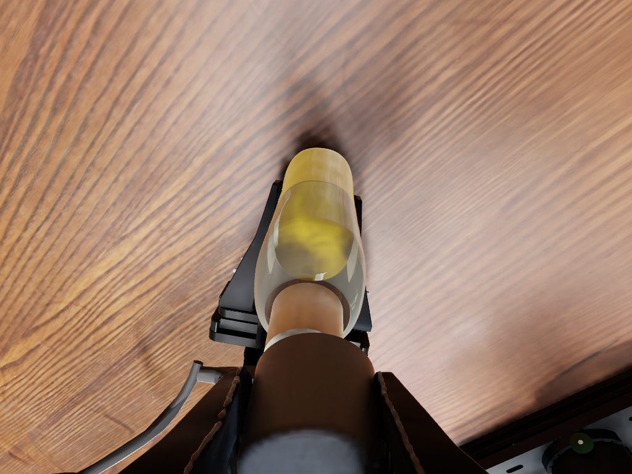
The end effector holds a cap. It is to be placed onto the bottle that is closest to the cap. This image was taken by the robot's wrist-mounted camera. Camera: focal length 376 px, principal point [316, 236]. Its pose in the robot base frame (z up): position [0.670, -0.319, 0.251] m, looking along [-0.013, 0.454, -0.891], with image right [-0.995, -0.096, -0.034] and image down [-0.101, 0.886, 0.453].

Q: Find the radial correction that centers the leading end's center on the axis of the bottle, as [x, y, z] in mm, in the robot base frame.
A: [3.3, 11.4, 0.0]

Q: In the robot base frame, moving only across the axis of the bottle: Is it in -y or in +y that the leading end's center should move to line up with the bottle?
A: +y

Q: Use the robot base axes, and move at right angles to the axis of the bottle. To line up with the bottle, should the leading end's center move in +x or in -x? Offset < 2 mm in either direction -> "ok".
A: +x

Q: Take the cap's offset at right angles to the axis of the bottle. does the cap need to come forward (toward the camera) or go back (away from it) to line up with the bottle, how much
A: back, 11.3 mm

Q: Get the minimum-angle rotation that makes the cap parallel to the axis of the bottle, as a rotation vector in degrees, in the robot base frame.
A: [0, 0, 0]

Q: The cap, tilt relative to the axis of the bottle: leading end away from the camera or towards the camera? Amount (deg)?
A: 0 deg

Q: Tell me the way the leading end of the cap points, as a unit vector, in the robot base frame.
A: [0.00, 0.01, -1.00]

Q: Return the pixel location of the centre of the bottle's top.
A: [303, 362]

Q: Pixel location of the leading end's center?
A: [314, 379]

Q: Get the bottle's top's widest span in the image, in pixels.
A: 80 px

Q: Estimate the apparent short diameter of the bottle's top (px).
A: 59 px

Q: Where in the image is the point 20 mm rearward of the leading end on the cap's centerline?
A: [311, 450]

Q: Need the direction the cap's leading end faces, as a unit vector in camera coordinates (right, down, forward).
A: [0.03, -0.45, 0.89]

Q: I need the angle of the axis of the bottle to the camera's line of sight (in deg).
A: 45 deg

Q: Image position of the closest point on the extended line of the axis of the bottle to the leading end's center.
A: [299, 407]

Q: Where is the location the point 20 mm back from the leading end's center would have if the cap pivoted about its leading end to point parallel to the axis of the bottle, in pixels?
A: [311, 450]

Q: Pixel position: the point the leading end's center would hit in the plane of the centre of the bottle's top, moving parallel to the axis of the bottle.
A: [316, 335]
